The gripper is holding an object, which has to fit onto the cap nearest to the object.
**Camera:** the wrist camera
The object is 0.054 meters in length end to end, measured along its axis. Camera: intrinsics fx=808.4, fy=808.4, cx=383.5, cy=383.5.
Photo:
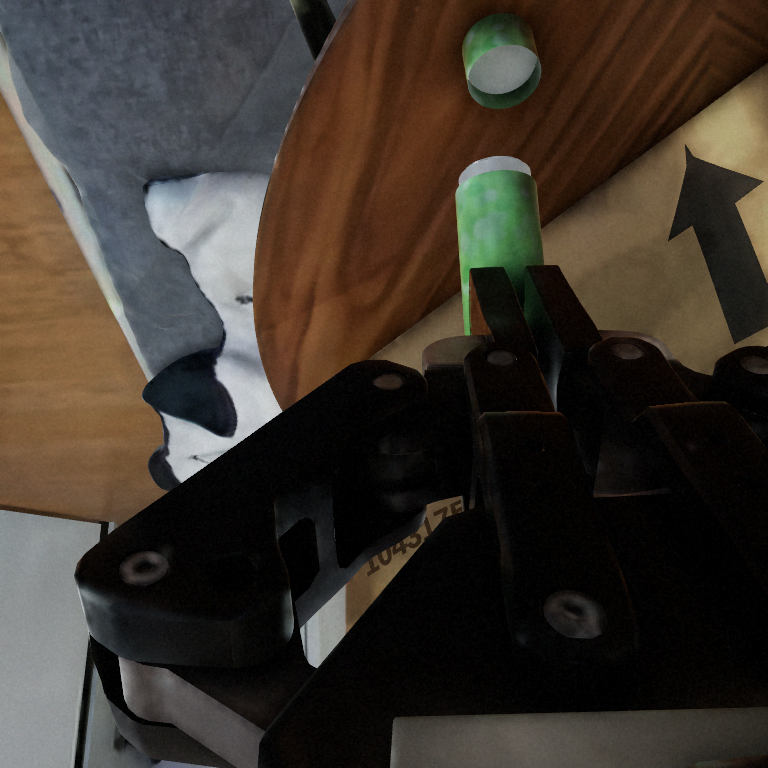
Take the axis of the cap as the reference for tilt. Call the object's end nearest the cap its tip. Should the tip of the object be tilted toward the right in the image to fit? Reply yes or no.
no
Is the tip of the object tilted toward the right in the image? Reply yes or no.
yes
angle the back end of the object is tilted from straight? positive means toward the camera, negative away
-16°
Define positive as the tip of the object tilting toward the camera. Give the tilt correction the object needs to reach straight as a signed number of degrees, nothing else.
-16
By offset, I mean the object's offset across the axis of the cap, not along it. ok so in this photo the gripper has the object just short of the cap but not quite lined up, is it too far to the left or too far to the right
too far to the left
